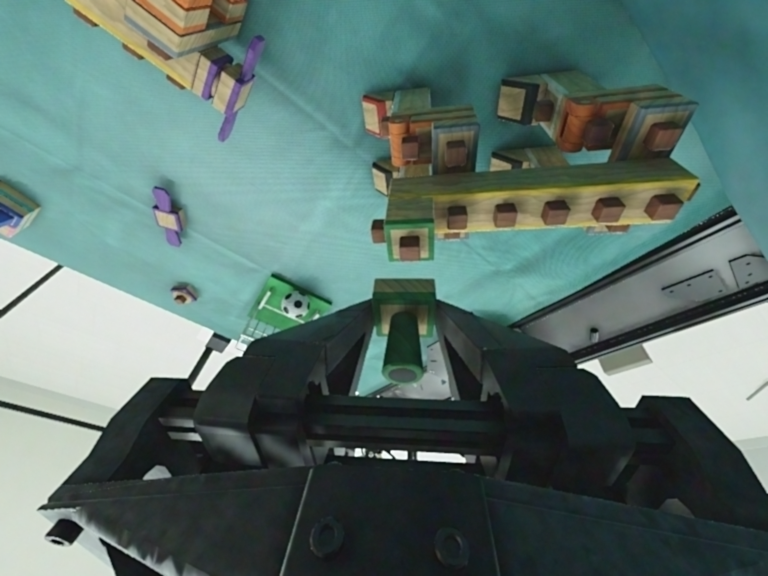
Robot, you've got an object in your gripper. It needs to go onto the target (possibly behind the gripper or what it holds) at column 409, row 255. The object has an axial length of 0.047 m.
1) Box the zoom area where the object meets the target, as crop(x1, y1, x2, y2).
crop(320, 210, 510, 400)
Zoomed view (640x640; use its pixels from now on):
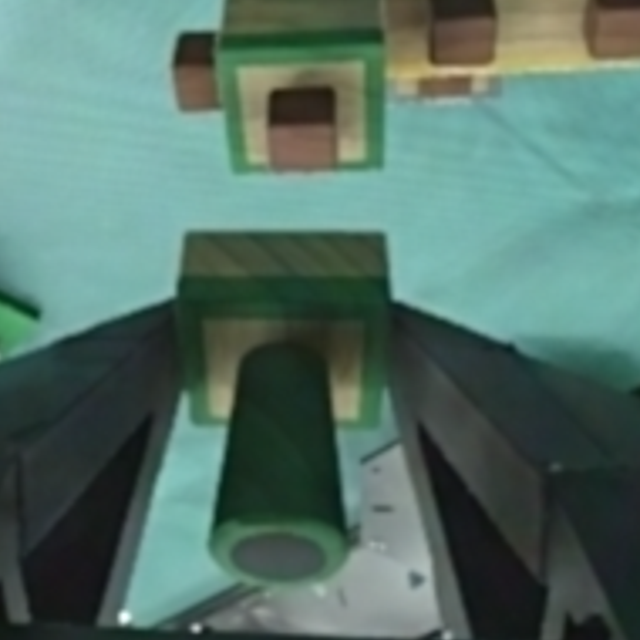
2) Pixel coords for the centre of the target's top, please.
(301, 152)
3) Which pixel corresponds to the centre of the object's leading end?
(285, 296)
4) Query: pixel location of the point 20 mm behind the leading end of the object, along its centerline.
(282, 393)
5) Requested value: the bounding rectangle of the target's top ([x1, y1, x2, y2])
[264, 123, 337, 179]
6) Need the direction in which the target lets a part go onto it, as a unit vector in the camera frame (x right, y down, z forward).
[0.09, -0.72, 0.69]
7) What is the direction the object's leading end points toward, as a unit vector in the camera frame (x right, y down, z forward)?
[0.07, -0.71, 0.71]
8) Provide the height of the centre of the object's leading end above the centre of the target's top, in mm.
34
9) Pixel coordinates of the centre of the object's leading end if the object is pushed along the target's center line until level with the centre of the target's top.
(292, 159)
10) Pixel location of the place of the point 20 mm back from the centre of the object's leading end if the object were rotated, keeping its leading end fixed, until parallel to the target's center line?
(280, 394)
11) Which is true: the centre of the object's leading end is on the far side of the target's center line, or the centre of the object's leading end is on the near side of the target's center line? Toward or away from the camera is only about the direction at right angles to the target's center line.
Far side
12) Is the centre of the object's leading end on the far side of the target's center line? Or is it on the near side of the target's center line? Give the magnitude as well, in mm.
2 mm to the far side
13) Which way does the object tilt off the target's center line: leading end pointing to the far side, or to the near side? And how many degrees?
1° to the far side
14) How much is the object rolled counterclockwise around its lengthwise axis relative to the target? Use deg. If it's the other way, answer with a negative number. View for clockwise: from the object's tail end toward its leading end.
-3
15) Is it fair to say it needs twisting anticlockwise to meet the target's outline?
Yes
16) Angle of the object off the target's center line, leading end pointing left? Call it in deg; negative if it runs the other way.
1
